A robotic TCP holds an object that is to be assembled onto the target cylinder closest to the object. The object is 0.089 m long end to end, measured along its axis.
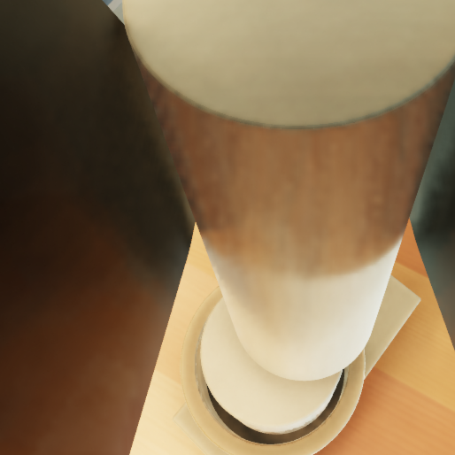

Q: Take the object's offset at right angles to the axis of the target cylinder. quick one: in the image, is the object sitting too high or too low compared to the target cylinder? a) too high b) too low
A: a

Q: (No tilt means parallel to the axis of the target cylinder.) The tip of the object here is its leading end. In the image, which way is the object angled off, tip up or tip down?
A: Tip down

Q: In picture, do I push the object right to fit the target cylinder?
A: No
